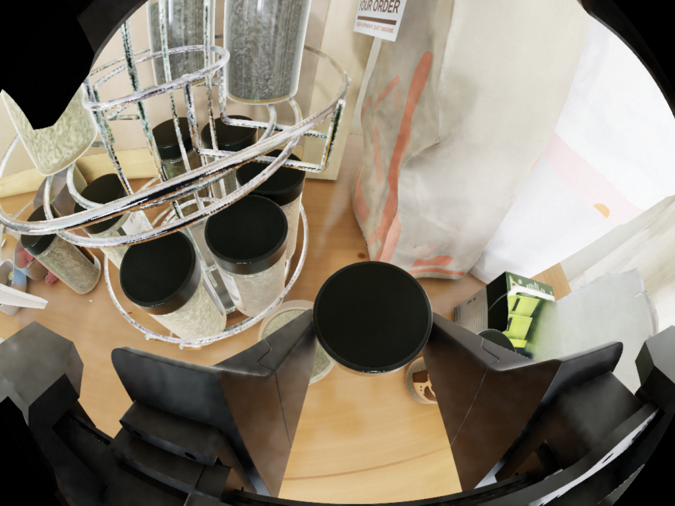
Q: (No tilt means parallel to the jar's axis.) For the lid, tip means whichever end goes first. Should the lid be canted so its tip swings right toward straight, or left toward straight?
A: Left

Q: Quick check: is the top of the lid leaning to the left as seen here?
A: Yes.

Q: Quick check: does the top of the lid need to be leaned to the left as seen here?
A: No.

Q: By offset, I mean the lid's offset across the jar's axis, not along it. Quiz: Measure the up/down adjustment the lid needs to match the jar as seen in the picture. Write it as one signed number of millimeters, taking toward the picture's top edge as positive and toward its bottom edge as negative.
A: -2.5 mm

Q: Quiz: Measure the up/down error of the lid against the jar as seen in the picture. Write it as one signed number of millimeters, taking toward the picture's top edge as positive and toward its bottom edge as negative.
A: +2.5 mm

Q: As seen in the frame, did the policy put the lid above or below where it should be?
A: Above

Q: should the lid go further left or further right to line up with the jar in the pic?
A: further left
